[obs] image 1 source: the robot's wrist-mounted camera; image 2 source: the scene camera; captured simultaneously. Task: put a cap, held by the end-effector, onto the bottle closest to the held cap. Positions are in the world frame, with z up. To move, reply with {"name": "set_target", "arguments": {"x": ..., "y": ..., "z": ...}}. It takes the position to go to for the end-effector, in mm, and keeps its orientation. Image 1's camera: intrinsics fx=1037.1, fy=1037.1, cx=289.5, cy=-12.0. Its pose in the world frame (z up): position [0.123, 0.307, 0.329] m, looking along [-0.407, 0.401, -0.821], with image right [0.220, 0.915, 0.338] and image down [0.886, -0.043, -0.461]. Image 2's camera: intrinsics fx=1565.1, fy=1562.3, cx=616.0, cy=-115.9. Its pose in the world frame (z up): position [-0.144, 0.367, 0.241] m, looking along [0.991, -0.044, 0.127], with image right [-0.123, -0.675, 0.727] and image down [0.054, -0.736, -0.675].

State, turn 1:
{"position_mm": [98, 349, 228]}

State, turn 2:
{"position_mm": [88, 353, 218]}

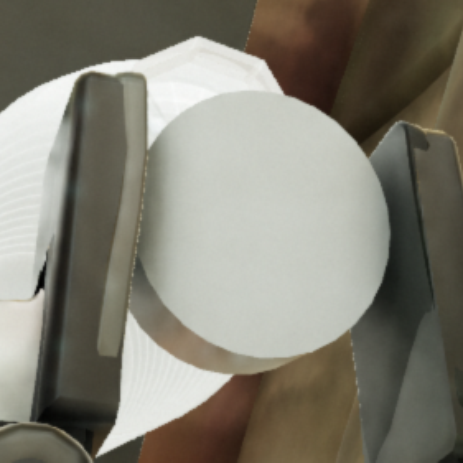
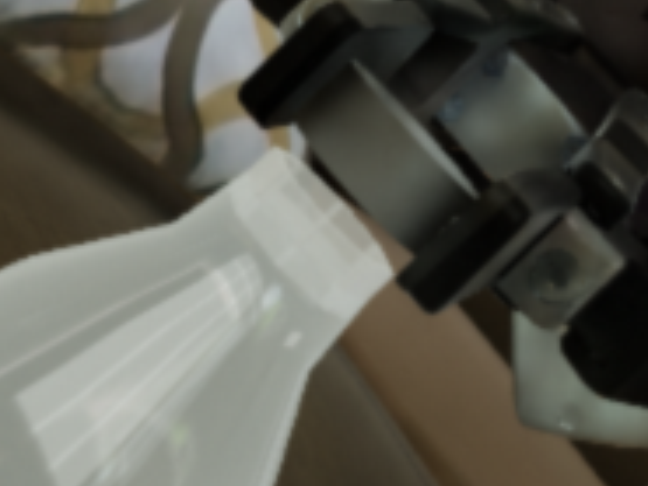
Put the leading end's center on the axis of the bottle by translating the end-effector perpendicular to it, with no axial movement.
{"name": "set_target", "arguments": {"x": 72, "y": 354, "z": 218}}

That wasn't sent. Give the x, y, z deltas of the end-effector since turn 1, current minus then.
[-10, 4, -10]
